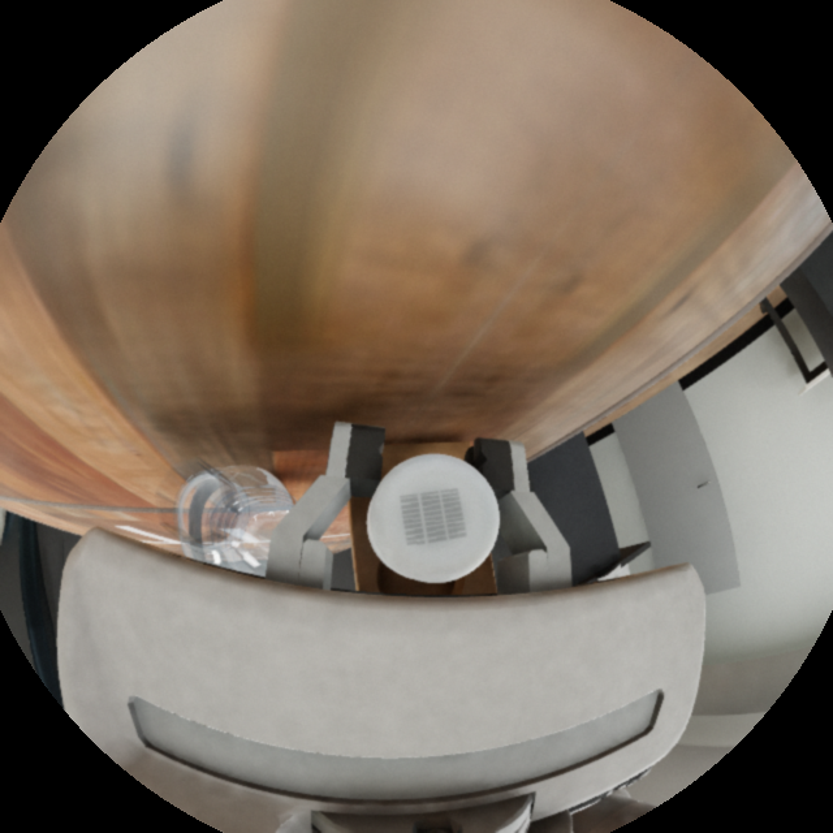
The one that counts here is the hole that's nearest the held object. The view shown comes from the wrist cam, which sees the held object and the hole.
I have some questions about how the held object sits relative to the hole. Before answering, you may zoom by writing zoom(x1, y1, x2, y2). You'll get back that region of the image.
zoom(300, 370, 560, 630)
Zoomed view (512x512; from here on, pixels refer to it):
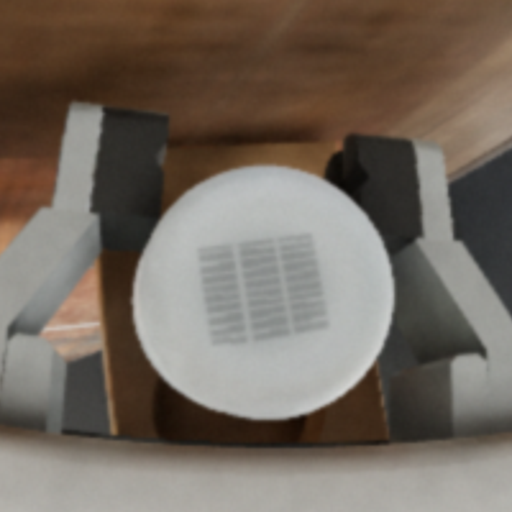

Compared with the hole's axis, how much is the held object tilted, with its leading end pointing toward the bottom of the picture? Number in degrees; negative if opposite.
-3

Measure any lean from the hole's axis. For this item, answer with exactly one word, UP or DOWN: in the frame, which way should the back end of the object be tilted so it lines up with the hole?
UP

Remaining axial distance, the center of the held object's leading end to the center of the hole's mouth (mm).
Unclear from nearly end-on: about 26 to 40 mm. A side view would settle it.

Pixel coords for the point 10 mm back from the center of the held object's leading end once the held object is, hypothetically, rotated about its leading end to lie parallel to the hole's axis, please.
[263, 292]

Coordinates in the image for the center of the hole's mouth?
[242, 407]

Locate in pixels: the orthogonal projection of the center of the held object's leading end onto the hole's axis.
[297, 414]

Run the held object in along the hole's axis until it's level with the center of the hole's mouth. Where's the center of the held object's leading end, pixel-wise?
[203, 323]

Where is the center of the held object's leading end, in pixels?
[245, 301]

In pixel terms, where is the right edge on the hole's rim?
[325, 404]

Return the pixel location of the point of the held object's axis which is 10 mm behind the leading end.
[259, 295]

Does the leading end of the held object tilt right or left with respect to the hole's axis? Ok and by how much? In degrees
right, 3 degrees

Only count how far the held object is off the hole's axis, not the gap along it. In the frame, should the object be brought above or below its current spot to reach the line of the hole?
Below

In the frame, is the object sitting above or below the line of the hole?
Above
